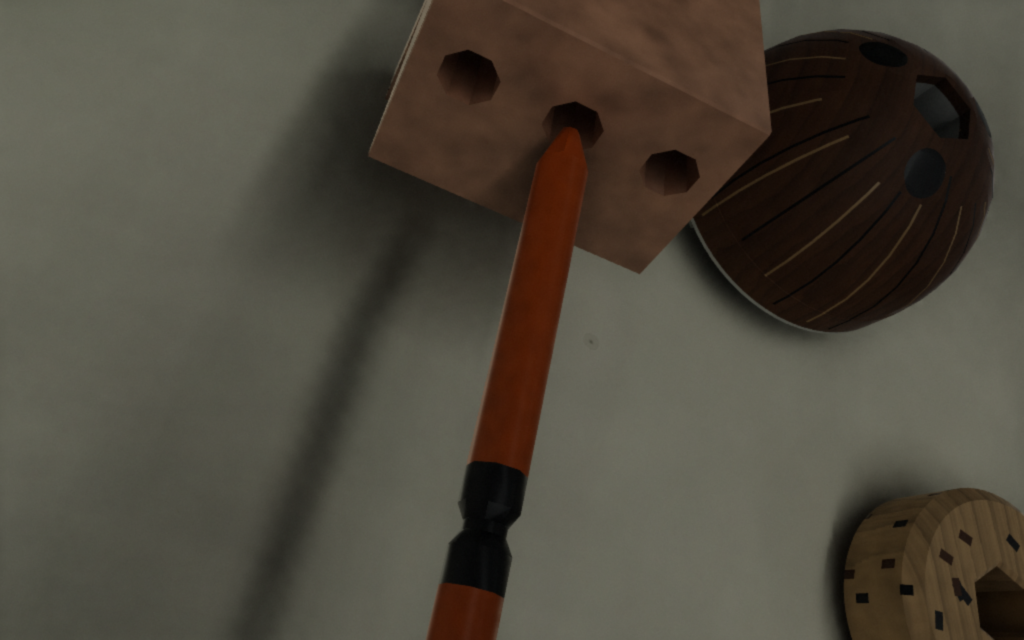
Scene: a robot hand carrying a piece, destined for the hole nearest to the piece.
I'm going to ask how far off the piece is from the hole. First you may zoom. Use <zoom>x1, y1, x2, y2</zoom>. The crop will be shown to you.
<zoom>420, 50, 700, 330</zoom>
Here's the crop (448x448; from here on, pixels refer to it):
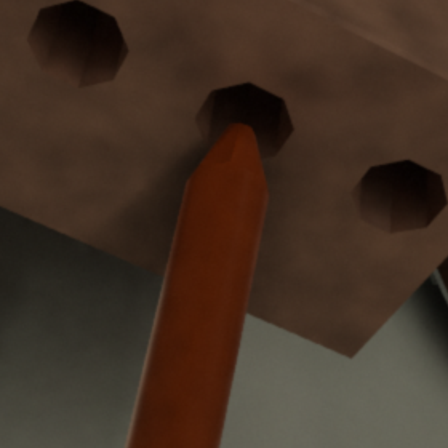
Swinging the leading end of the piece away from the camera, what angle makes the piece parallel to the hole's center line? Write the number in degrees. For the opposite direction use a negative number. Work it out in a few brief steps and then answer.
If it were straight, the piece would be seen about 38° from end-on
It's seen about 50° from end-on
Its back end leans 50 - 38 = 12° further from the camera, so its leading end points nearer to the camera
So: 12
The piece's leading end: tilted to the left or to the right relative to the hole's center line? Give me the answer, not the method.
Right
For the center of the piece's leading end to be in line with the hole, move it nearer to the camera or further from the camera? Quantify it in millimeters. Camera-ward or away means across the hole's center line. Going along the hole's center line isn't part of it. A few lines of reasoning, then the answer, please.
Leading end at (239, 133), hole at (244, 124)
Gap along the axis ≈ 0.4 mm
Pushed straight in, it lands at (240, 130)
Its miss has a component of 6.4 px further from the camera
Scale that way ≈ 9.45 px/mm
Offset = 6.4 / 9.45 = 0.7 mm
So: Nearer, 0.7 mm
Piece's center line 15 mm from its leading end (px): (208, 277)
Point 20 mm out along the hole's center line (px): (219, 288)
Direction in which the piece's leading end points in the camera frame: [0.20, -0.88, 0.44]
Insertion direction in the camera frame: [0.14, -0.77, 0.62]
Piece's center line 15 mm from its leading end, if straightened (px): (221, 253)
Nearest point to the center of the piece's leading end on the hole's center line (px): (243, 127)
